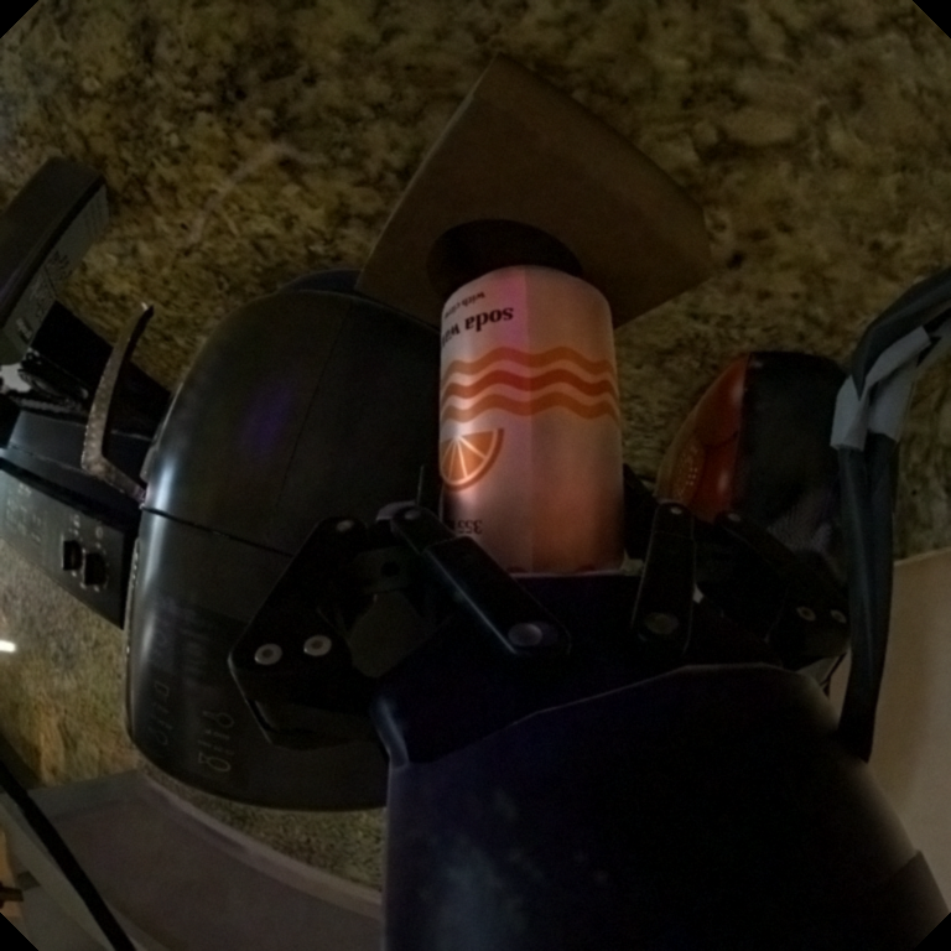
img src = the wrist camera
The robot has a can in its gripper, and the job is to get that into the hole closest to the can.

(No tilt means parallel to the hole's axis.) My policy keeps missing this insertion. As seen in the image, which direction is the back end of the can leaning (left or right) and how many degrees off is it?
Right, 12.3 degrees
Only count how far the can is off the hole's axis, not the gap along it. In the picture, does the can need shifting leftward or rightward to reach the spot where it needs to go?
It needs shifting leftward.
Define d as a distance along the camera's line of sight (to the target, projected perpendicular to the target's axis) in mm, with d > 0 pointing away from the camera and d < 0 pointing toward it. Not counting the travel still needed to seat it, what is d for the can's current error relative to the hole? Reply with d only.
-2
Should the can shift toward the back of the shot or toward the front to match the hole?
Toward the back
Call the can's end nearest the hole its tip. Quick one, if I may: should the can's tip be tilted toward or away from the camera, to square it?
Away
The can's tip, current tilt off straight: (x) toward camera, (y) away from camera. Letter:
x
